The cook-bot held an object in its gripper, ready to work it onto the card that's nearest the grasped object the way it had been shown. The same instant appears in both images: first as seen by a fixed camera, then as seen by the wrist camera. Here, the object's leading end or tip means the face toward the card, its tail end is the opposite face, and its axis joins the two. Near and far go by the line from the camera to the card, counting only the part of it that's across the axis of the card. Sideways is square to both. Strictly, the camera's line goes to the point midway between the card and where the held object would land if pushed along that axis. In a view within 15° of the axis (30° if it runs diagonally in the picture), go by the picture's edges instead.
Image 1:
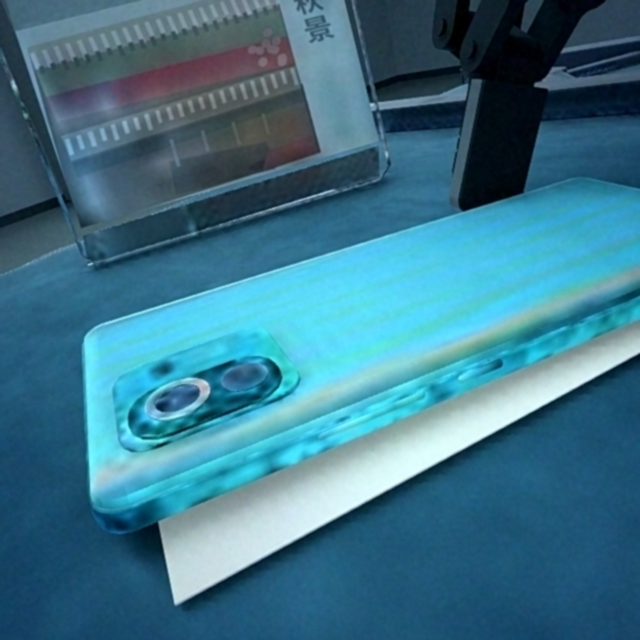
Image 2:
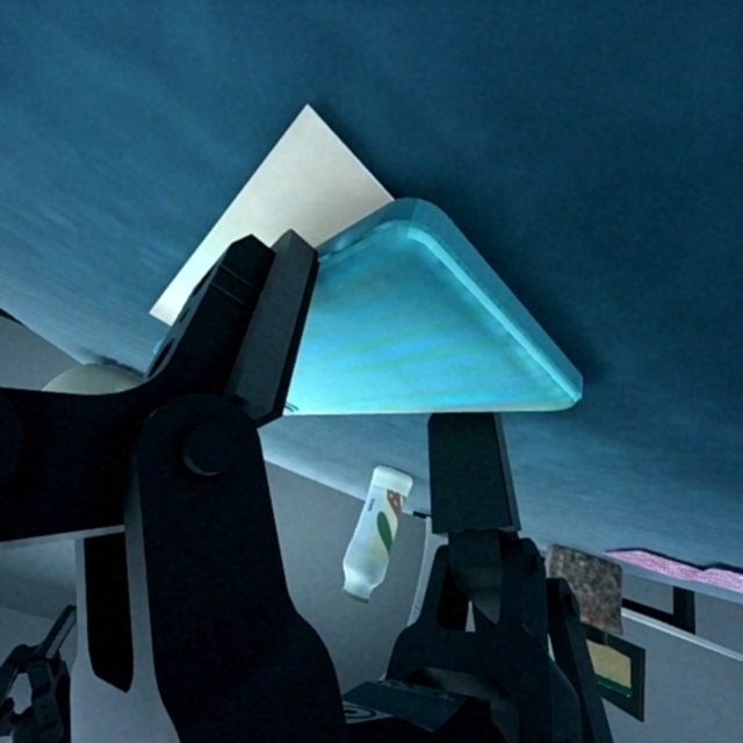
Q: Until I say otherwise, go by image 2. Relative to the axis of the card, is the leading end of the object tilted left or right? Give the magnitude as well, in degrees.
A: 3° left
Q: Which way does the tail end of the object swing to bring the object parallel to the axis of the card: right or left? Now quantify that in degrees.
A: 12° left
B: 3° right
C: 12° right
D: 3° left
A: D
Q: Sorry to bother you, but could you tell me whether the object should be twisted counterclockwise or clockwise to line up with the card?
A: Counterclockwise
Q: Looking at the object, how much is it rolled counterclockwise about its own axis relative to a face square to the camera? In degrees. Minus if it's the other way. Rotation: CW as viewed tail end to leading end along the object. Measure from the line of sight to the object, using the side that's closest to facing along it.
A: -25
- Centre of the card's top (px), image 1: [417, 321]
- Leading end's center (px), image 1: [416, 307]
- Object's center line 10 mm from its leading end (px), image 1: [412, 270]
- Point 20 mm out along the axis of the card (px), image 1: [404, 247]
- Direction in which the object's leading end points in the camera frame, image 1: [0.18, 0.86, 0.47]
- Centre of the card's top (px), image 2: [307, 346]
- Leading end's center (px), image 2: [304, 356]
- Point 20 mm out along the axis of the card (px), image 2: [283, 395]
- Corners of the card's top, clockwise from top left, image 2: [287, 60], [574, 400], [312, 407], [147, 313]
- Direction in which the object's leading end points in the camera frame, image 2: [0.28, -0.88, 0.38]
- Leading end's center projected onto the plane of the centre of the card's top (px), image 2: [309, 347]
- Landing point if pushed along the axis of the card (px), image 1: [419, 321]
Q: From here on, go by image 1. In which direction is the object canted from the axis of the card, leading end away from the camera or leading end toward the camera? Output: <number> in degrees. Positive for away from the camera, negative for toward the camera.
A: +2
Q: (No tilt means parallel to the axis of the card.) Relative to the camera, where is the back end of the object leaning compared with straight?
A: Toward the camera
